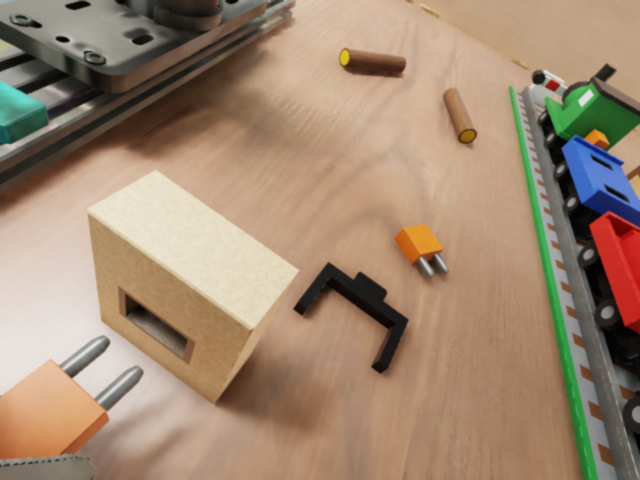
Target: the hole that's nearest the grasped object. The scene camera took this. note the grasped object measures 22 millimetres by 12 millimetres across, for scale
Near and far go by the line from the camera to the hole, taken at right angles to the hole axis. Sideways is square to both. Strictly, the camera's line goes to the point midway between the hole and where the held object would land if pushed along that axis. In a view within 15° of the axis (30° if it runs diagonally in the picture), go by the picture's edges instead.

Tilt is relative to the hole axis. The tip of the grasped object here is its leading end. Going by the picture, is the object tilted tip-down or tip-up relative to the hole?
tip-down
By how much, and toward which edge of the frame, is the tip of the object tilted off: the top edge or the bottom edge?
3° toward the bottom edge
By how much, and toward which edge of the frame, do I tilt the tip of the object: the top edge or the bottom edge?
3° toward the top edge
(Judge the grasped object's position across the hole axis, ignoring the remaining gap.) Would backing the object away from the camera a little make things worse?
No
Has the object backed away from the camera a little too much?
No
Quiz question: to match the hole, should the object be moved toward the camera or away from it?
Away from it
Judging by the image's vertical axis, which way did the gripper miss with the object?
Up
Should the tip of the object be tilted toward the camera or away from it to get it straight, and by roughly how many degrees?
Away from the camera, 5°
